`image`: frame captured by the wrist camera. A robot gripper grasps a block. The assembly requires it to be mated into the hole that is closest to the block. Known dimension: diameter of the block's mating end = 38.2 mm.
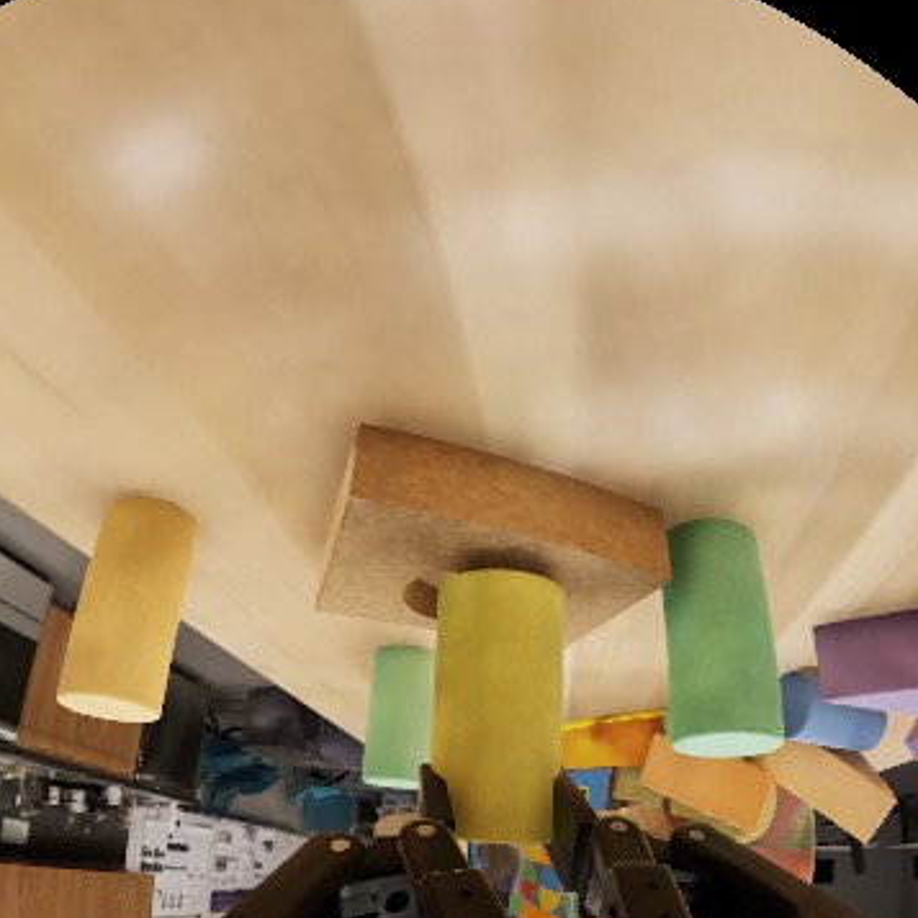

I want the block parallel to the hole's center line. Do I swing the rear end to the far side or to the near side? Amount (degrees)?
Near side, 8 degrees

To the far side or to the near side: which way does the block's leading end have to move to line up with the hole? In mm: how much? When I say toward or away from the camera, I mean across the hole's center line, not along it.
Far side, 18.2 mm

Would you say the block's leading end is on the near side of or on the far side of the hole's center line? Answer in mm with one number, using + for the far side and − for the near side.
-18.2

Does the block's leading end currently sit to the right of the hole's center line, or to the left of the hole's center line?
Right

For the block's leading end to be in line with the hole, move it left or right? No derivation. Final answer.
Left
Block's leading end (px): (501,590)
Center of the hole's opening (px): (461,600)
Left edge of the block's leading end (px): (439,588)
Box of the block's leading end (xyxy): [439, 568, 563, 609]
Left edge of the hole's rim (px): (402,598)
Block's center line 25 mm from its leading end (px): (499,670)
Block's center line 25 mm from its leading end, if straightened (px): (499,667)
